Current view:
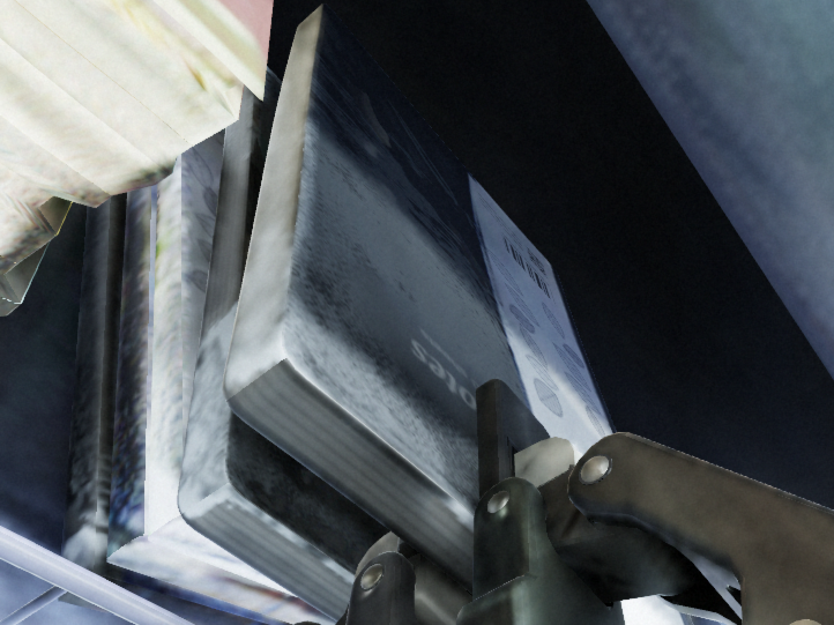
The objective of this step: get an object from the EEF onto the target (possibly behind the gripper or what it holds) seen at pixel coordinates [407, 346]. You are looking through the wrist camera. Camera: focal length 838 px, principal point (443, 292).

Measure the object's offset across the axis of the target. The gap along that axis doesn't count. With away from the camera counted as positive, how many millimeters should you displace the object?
24 mm

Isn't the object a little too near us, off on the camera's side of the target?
Yes

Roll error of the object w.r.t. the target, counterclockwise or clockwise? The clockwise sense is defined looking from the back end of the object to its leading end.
Clockwise

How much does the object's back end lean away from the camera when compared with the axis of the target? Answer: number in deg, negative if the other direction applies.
0

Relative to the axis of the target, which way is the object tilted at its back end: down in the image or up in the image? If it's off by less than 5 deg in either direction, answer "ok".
ok

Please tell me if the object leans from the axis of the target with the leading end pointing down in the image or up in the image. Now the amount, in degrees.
0 deg
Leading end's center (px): (449, 319)
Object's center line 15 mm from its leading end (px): (491, 290)
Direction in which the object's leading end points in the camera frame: [-0.79, 0.56, 0.27]
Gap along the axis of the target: 24 mm
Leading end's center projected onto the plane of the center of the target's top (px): (385, 363)
